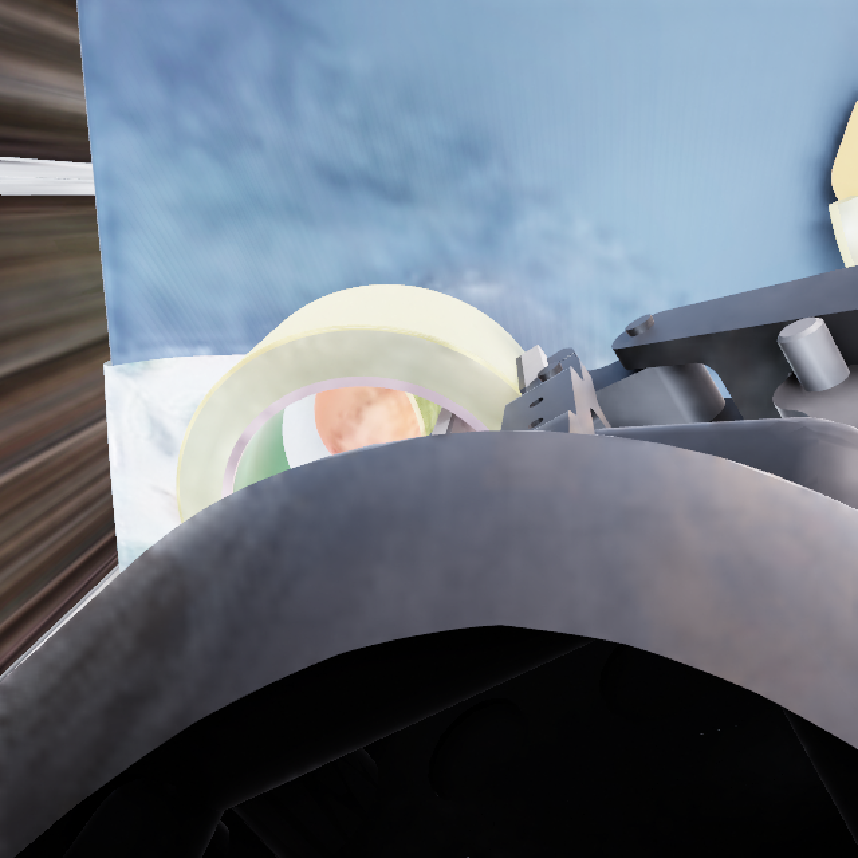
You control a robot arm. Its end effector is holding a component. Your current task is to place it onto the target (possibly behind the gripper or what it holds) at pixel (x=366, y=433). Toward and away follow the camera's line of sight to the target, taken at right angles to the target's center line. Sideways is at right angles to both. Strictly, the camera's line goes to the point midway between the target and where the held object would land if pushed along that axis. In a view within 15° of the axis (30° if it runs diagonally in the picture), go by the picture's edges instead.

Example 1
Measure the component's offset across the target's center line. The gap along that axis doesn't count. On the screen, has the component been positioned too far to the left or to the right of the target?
It has been positioned too far to the right.
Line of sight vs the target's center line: 24 degrees
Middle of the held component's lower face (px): x=393, y=442
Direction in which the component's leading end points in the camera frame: [0.06, -0.41, 0.91]
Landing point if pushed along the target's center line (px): x=397, y=434
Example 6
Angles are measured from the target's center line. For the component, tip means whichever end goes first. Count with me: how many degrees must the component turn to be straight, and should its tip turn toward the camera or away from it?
2 degrees, away from the camera.
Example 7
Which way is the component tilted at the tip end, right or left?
Left
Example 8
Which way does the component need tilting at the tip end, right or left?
Right
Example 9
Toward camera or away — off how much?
4.8 mm toward the camera.
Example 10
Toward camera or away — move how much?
4.8 mm away from the camera.
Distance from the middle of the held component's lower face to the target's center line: 10.5 mm
